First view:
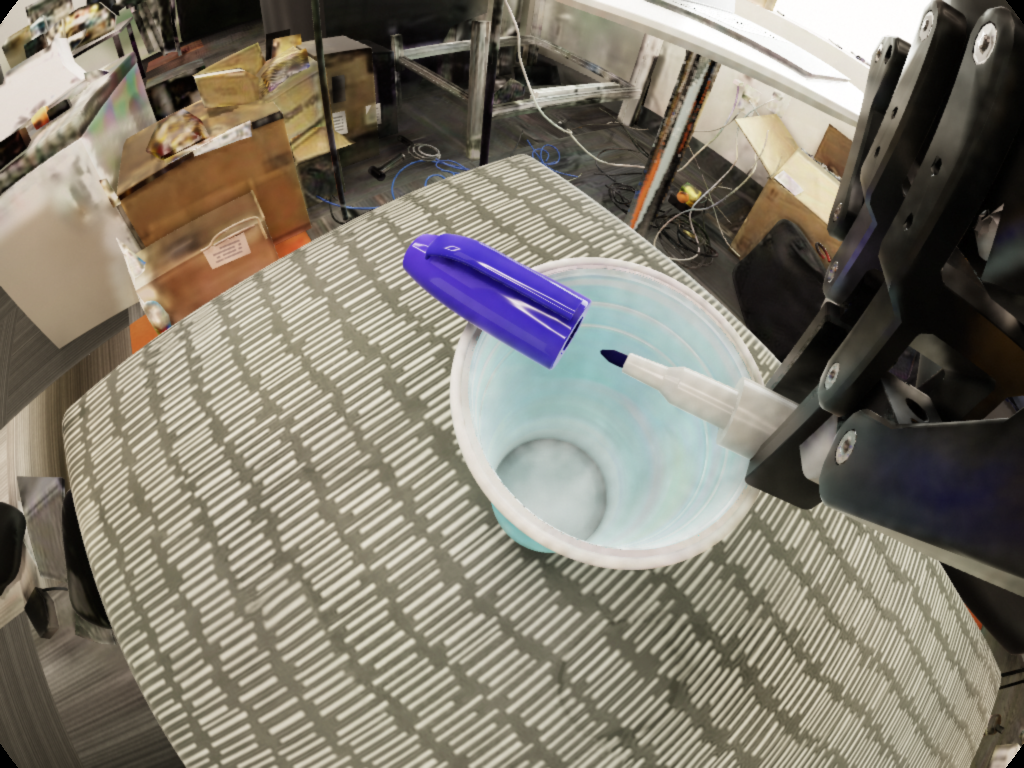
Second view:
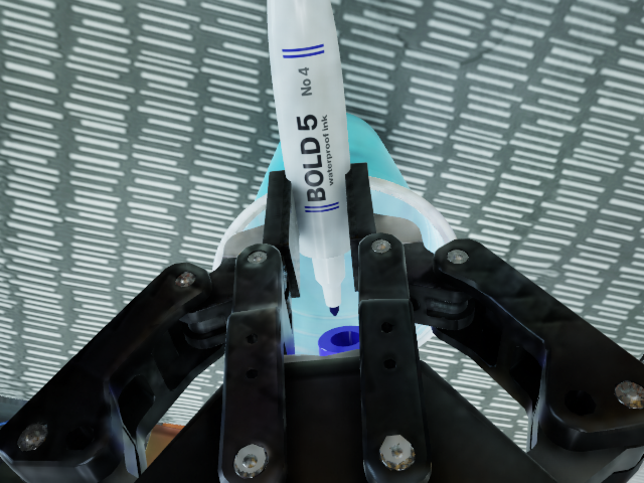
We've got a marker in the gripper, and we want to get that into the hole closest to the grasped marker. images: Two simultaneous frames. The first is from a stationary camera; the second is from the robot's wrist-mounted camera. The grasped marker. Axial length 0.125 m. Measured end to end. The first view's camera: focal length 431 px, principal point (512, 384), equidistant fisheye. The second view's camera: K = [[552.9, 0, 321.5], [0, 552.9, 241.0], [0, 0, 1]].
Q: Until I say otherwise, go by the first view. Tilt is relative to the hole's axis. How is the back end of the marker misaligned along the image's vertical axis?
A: Tilted up

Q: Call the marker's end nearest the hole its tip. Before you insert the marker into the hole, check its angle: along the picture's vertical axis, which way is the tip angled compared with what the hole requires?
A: Down

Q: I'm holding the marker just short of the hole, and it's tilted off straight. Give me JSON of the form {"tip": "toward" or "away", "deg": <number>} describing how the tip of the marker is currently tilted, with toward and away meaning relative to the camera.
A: {"tip": "away", "deg": 7.8}

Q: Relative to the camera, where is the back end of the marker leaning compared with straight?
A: Toward the camera

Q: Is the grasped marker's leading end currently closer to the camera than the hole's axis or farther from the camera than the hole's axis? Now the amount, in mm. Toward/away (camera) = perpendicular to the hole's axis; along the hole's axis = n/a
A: farther, 5.8 mm
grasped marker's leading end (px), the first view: (600, 351)
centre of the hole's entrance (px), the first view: (571, 334)
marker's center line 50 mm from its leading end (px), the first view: (767, 426)
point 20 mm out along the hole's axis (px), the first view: (639, 373)
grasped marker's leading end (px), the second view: (335, 316)
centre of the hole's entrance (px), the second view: (345, 339)
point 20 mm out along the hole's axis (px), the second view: (342, 299)
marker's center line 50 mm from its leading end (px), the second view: (323, 218)
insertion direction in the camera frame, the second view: [0.09, 0.85, 0.52]
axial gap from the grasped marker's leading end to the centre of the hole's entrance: 8.3 mm
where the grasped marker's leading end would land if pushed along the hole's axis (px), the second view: (336, 332)
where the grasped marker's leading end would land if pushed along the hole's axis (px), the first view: (573, 335)
